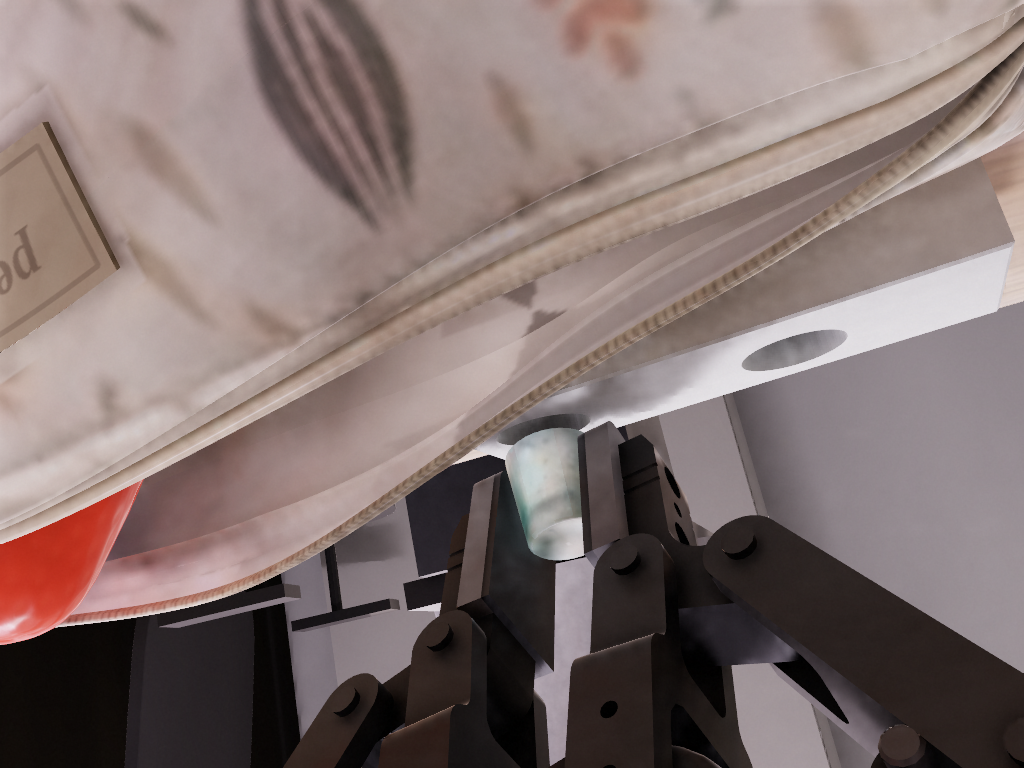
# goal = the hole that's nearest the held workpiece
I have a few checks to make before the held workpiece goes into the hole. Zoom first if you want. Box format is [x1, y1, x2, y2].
[440, 360, 680, 600]
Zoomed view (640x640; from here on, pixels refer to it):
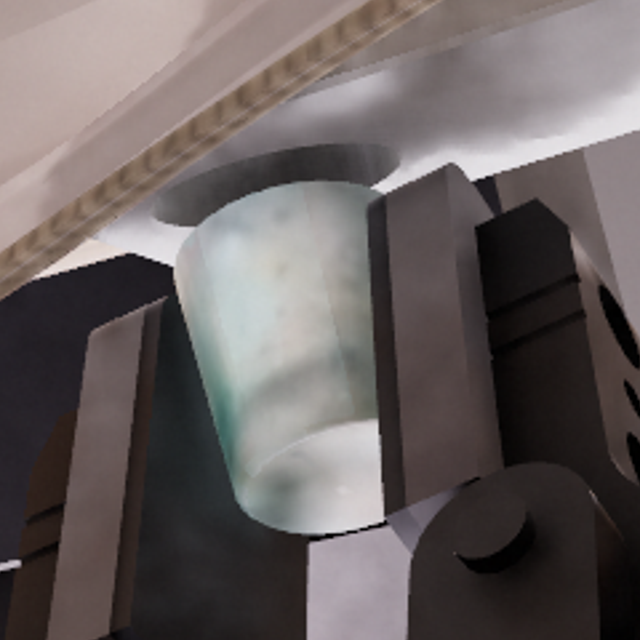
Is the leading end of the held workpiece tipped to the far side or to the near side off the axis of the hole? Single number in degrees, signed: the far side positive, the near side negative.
+20
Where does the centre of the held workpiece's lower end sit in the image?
(292, 254)
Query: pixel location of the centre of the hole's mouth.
(275, 186)
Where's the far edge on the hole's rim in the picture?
(282, 217)
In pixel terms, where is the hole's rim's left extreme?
(150, 214)
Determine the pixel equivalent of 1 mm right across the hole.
13.0
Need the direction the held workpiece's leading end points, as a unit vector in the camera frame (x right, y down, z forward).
[-0.17, -0.76, 0.62]
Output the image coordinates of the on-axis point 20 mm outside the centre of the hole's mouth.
(331, 439)
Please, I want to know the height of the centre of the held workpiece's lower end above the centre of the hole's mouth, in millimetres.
5.5
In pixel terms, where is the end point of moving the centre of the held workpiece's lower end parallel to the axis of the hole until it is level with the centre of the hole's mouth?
(277, 186)
